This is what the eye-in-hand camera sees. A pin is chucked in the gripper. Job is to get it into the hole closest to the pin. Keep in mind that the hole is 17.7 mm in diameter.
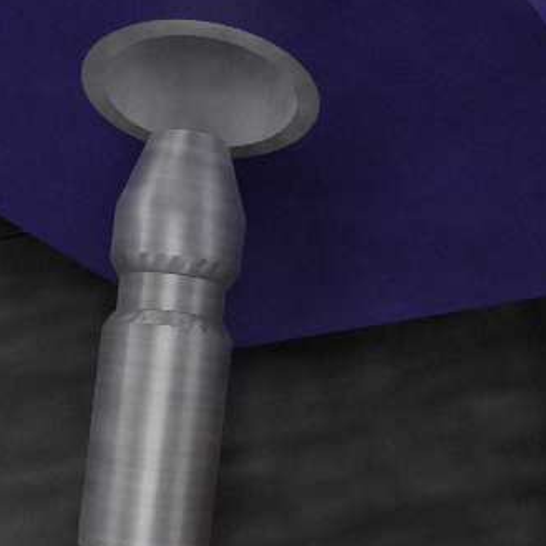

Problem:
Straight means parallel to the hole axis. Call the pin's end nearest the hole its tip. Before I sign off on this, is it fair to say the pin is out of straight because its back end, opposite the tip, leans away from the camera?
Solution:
Yes
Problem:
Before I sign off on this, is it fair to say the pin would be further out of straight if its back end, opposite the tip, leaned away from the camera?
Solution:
Yes
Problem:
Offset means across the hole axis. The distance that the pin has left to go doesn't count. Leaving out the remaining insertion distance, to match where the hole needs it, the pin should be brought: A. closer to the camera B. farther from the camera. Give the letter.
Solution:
A
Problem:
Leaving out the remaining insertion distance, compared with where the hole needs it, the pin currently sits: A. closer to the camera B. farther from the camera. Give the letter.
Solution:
B
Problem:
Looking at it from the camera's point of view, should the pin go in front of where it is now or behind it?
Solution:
front
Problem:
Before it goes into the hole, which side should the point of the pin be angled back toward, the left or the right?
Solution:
It should be angled back toward the right.
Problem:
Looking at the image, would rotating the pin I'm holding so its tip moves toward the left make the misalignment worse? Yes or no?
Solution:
Yes
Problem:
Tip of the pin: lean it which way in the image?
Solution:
Right
